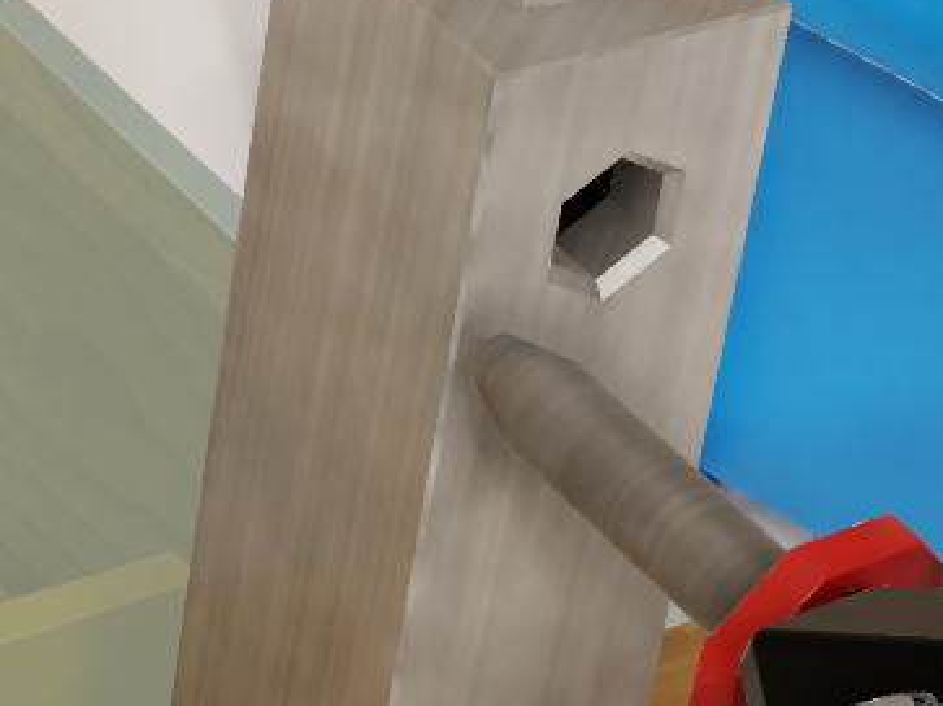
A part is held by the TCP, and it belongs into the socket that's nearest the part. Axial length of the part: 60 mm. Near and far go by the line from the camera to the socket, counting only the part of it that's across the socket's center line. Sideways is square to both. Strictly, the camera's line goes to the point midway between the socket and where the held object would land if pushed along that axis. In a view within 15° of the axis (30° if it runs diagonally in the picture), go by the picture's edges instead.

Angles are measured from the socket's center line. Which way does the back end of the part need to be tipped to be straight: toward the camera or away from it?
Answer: The back end needs to be tipped toward the camera.
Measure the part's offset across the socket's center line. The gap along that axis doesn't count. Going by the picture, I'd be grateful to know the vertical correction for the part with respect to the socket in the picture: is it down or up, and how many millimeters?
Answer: Up, 10 mm
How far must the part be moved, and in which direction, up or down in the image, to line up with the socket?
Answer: 10 mm up
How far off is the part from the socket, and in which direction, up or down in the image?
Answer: 10 mm down
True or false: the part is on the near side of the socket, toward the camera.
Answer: True
